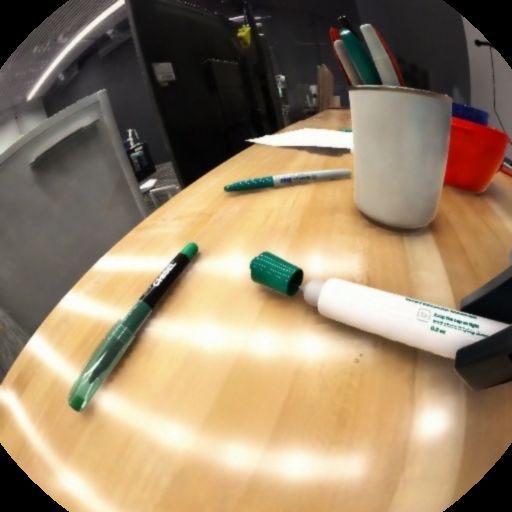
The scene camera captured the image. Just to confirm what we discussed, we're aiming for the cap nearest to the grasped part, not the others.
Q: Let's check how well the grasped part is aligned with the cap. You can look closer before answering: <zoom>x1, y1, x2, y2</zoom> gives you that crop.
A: <zoom>270, 240, 390, 360</zoom>
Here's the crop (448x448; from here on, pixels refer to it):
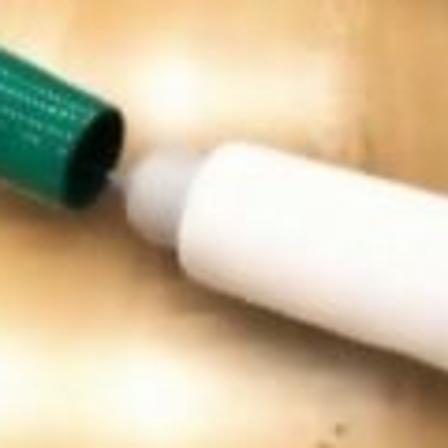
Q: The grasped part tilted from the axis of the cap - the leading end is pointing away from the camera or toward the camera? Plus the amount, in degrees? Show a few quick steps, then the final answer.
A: If it were straight, the grasped part would be seen about 67° from end-on
It's seen about 60° from end-on
Its rear end leans 67 - 60 = 7° toward the camera, so its leading end points away from the camera
Answer: away, 7°
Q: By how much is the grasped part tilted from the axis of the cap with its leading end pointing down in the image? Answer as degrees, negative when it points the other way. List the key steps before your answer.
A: Leading end at (109, 175)
30 mm back along its center line: (321, 243)
If it were straight, that would be at (316, 272)
The difference has a component of 27.8 px up in the image
At about 8.73 px/mm, that's 27.8 / 8.73 = 3.2 mm
Its rear end leans asin(3.2 / 30) = 6° that way, so its leading end points down in the image
Answer: 6
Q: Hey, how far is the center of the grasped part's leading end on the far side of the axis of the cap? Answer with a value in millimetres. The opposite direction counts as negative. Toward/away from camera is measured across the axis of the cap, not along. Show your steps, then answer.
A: Leading end at (109, 175), cap at (95, 160)
Gap along the axis ≈ 2.1 mm
Pushed straight in, it lands at (95, 169)
Its miss has a component of 4.5 px away from the camera
Scale that way ≈ 3.15 px/mm
Offset = 4.5 / 3.15 = 1.4 mm
Answer: 1.4
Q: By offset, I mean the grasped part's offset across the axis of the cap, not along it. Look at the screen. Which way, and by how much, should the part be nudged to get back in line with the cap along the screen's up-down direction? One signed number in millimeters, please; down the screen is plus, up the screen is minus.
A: -1.1 mm
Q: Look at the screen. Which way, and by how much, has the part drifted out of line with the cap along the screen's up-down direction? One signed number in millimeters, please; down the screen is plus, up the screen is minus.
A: +1.1 mm
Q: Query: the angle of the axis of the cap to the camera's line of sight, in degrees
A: 65°
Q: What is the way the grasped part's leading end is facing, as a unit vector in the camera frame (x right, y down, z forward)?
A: [-0.70, -0.19, 0.69]
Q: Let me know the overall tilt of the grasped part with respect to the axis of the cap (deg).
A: 9°
